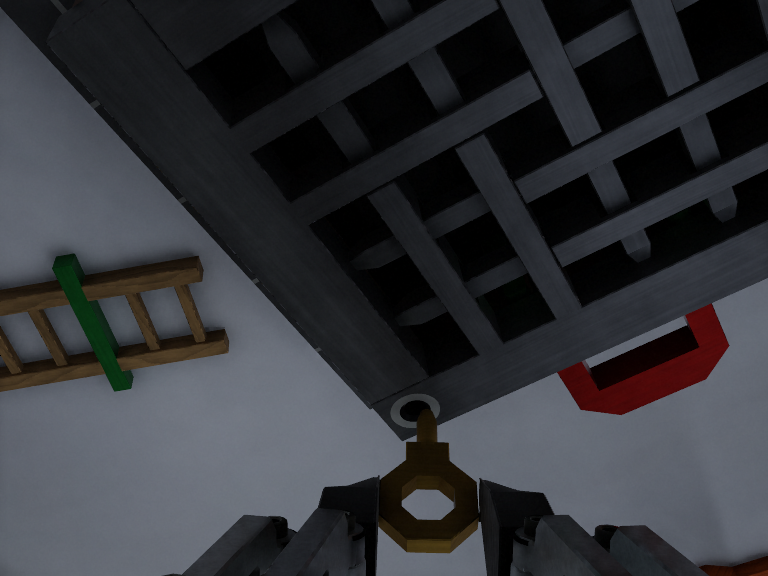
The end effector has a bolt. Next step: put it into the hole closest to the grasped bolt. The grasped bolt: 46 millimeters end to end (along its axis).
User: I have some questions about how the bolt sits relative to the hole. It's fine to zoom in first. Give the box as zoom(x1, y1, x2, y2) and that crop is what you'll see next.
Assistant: zoom(340, 340, 490, 490)
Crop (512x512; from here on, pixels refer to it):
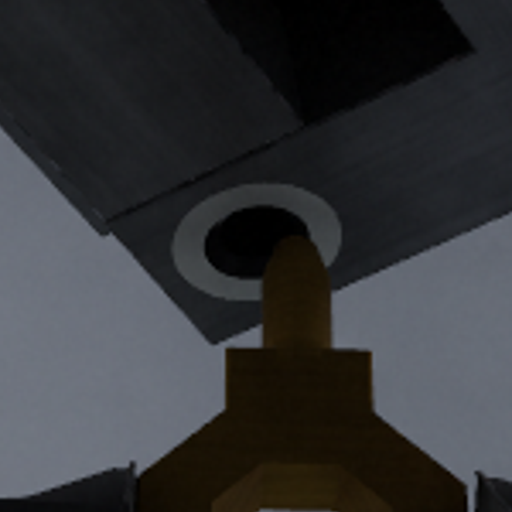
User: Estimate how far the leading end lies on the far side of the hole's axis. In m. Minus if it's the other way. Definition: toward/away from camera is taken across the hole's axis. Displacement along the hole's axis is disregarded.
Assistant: -0.0023
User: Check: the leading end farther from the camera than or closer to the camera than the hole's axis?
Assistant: Closer
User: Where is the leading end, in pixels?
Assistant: (295, 248)
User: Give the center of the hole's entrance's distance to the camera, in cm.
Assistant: 25.6 cm
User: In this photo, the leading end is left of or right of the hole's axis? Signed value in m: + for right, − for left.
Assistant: 0.0032
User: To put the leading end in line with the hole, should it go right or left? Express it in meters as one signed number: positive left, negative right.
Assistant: 0.0032
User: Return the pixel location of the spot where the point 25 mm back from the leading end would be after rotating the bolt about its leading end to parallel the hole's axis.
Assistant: (336, 480)
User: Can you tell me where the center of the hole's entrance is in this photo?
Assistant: (257, 242)
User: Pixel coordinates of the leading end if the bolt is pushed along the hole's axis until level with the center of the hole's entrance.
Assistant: (290, 219)
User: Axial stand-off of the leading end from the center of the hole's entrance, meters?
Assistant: 0.0034 m
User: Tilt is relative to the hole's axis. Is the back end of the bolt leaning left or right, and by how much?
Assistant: Left, 6.8°
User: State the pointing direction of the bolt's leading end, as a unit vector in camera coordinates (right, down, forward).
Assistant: [0.03, -0.63, 0.77]
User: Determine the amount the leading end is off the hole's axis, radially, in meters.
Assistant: 0.0040 m
